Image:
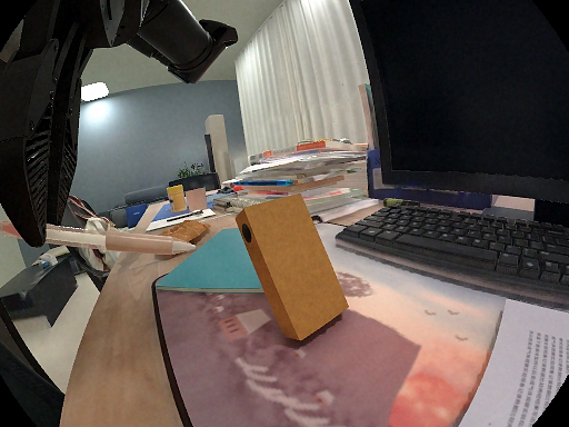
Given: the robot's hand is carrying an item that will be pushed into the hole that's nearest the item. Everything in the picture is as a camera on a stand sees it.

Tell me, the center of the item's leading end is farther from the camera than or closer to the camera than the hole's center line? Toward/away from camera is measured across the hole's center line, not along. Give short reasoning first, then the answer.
Leading end at (195, 246), hole at (246, 233)
Gap along the axis ≈ 35.2 mm
Pushed straight in, it lands at (248, 229)
Its miss has a component of 3.2 px closer to the camera
Scale that way ≈ 0.62 px/mm
Offset = 3.2 / 0.62 = 5.2 mm
Answer: closer

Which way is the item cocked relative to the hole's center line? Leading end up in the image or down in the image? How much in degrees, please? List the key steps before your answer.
Leading end at (195, 246)
50 mm back along its center line: (108, 240)
If it were straight, that would be at (113, 272)
The difference has a component of 31.0 px up in the image
At about 1.9 px/mm, that's 31.0 / 1.9 = 16.3 mm
Its back end leans asin(16.3 / 50) = 19° that way, so its leading end points down in the image
Answer: down, 19°
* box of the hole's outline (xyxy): [242, 224, 251, 241]
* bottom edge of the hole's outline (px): (249, 242)
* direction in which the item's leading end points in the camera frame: [0.83, 0.09, 0.54]
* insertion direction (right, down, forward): [0.80, -0.24, 0.55]
